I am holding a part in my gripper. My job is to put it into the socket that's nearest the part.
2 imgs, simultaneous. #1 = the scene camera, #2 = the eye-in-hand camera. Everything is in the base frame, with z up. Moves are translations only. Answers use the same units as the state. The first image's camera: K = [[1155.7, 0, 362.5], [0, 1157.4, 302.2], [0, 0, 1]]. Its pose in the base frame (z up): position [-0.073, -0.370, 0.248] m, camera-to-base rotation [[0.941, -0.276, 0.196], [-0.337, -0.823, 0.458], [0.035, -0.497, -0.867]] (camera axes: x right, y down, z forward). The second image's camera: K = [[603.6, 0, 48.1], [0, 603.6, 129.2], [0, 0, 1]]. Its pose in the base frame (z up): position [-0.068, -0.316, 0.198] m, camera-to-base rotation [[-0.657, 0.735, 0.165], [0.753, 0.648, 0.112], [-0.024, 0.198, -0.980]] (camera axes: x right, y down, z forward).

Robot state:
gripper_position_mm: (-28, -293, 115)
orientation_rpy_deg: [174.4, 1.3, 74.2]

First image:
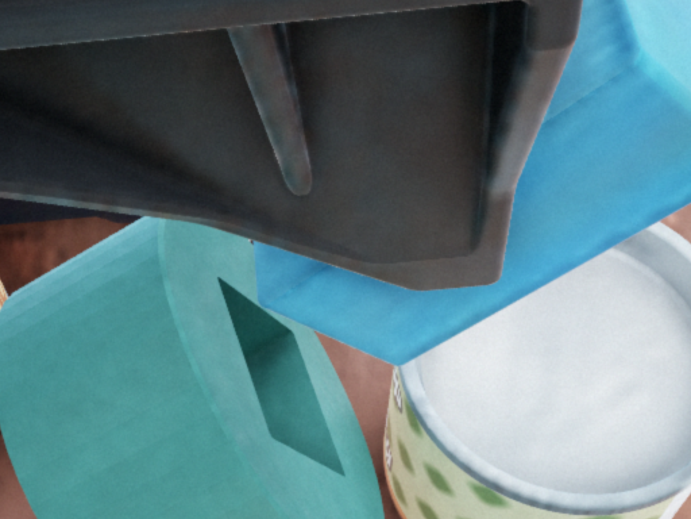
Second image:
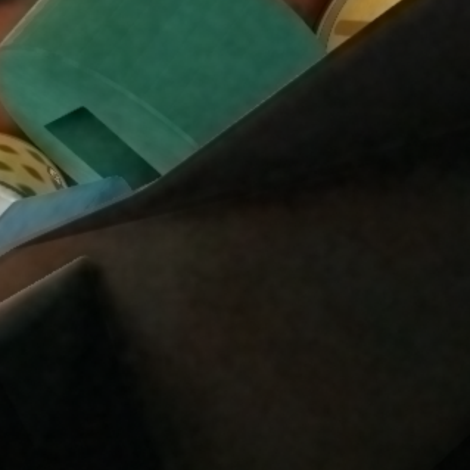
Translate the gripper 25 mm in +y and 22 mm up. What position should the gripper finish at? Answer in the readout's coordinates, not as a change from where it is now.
(-28, -268, 137)

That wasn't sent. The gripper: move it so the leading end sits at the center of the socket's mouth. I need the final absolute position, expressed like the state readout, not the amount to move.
(-36, -297, 85)
